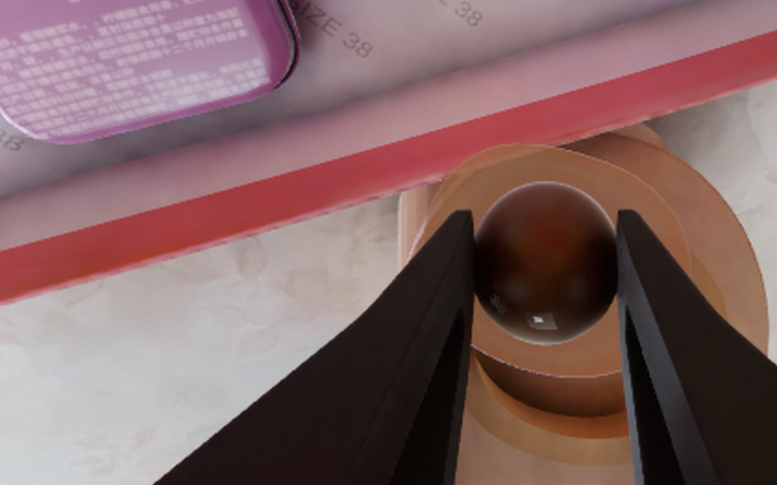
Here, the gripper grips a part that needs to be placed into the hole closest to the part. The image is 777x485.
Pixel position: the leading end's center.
[555, 250]
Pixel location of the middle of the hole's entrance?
[591, 327]
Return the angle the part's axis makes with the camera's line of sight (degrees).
3
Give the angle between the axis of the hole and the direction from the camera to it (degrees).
21
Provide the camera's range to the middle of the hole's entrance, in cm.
15.0 cm
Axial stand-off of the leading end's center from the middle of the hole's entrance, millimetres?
21.0 mm
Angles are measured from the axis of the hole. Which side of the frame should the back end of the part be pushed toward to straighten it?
Right
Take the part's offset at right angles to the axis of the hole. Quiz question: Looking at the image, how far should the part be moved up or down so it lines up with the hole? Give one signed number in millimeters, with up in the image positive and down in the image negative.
-19.5 mm
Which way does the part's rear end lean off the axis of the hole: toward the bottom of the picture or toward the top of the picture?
up
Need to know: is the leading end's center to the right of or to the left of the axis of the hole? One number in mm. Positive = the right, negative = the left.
-11.8
